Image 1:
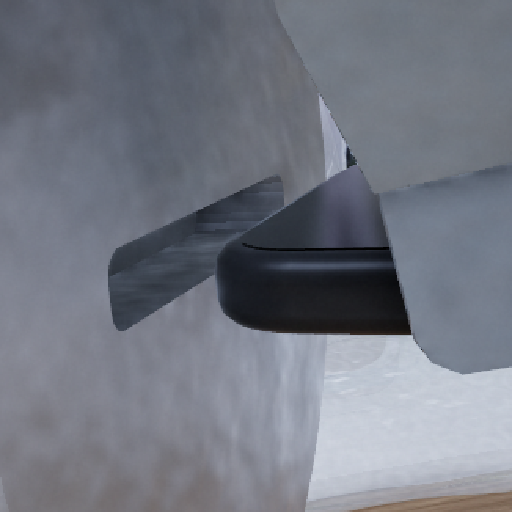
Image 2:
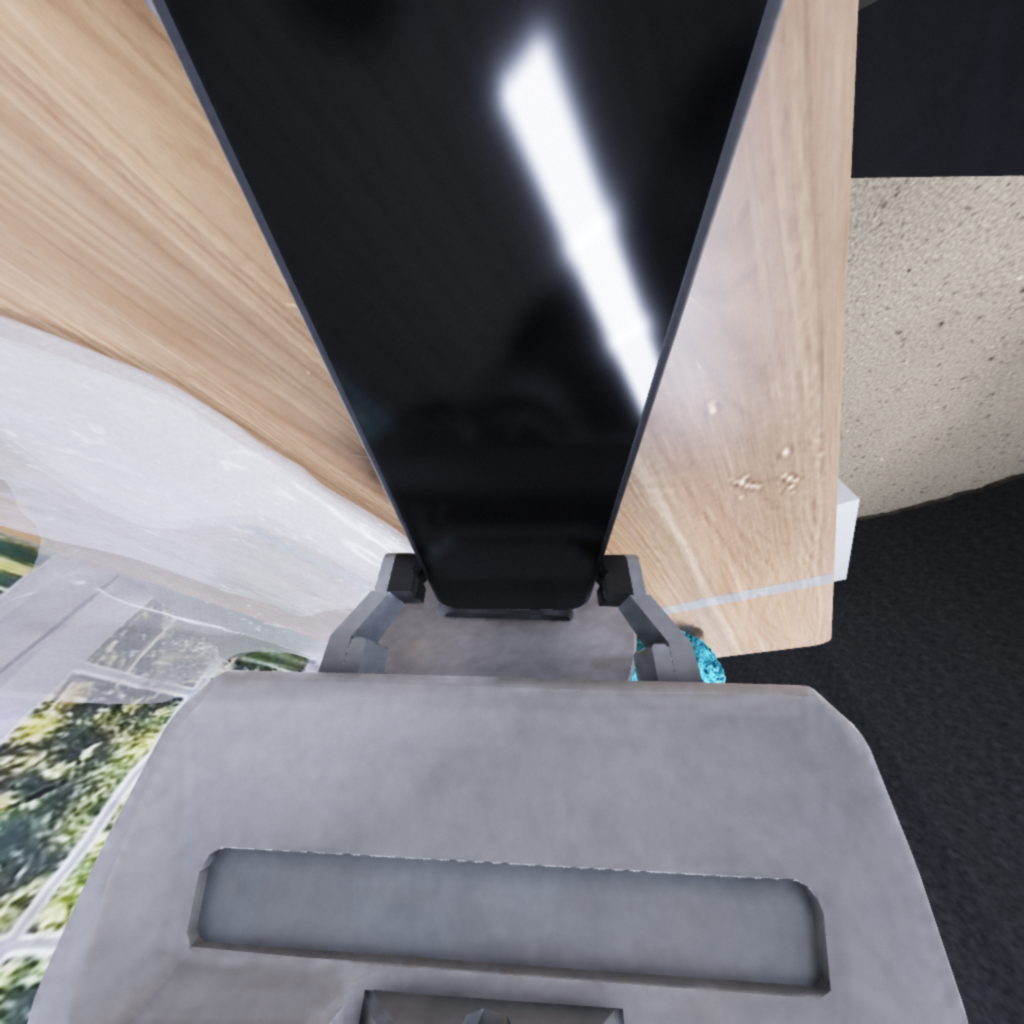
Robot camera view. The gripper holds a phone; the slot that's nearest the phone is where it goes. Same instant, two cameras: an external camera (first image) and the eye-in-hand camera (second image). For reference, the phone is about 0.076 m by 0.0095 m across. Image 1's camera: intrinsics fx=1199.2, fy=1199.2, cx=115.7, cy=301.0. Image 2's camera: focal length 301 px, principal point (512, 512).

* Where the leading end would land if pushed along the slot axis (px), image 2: (514, 613)
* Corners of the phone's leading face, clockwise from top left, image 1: (203, 249), (338, 167), (341, 218), (209, 320)
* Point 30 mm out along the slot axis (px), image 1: (420, 232)
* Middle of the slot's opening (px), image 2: (504, 610)
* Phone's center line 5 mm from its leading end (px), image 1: (319, 230)
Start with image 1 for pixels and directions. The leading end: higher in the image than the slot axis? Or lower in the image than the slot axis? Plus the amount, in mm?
Higher, 0.7 mm
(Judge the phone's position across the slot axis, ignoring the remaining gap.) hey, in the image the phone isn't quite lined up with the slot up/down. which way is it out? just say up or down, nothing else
up
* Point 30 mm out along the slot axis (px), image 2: (499, 583)
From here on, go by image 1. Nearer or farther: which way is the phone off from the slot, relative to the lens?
Nearer
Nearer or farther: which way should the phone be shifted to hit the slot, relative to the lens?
Farther
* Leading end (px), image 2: (512, 603)
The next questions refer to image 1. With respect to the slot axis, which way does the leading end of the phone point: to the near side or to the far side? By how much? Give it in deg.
Far side, 1 degree
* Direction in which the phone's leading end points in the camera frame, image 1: [-0.91, 0.00, 0.43]
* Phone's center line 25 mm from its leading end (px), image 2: (510, 578)
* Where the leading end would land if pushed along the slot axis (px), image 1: (199, 234)
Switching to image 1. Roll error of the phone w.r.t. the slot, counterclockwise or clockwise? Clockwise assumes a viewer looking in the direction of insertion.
Counterclockwise
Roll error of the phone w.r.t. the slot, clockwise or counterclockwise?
Counterclockwise
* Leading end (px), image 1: (284, 231)
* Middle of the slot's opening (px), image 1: (213, 238)
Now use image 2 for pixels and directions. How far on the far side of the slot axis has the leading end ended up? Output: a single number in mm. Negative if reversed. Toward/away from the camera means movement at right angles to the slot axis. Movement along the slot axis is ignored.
-2.8
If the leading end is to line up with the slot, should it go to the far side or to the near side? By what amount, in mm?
Far side, 2.8 mm
